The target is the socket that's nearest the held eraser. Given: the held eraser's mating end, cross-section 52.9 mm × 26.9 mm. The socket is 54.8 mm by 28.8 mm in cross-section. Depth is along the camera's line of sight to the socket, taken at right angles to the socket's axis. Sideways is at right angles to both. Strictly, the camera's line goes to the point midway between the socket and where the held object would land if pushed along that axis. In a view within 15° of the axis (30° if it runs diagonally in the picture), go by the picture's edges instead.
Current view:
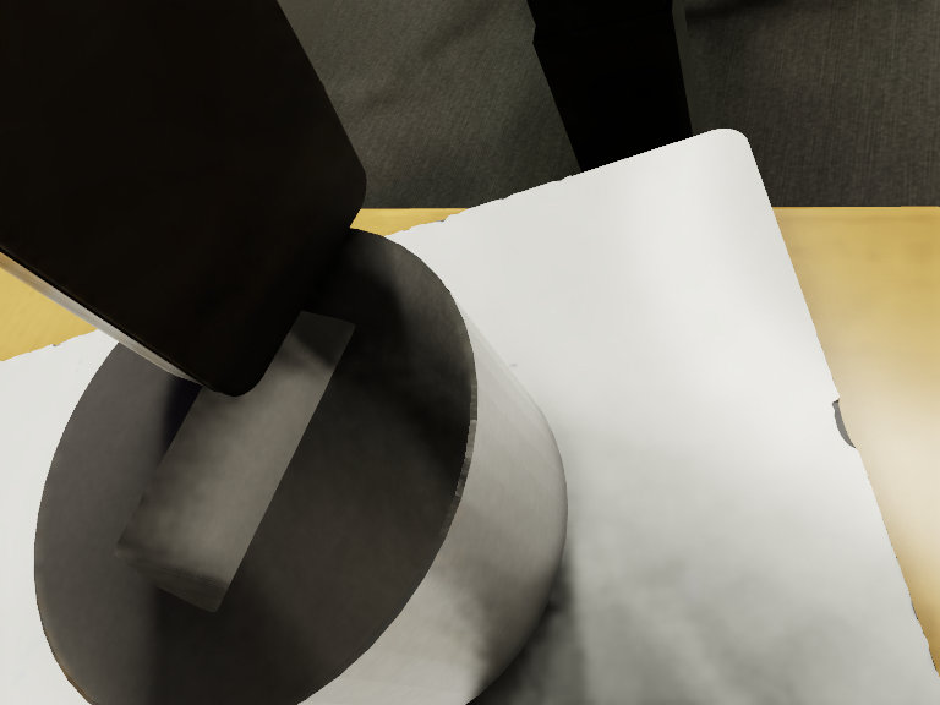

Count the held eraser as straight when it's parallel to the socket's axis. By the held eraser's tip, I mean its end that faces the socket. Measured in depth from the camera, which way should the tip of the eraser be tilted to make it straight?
Toward the camera
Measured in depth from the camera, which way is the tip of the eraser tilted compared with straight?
Away from the camera
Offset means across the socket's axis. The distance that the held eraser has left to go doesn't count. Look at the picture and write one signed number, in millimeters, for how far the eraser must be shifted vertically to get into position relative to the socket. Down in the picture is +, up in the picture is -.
+28.6 mm
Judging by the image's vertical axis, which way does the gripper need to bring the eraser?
Down
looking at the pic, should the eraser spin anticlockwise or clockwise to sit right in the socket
anticlockwise
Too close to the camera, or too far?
Too far.
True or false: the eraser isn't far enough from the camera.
False
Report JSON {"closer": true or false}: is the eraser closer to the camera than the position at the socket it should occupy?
{"closer": false}
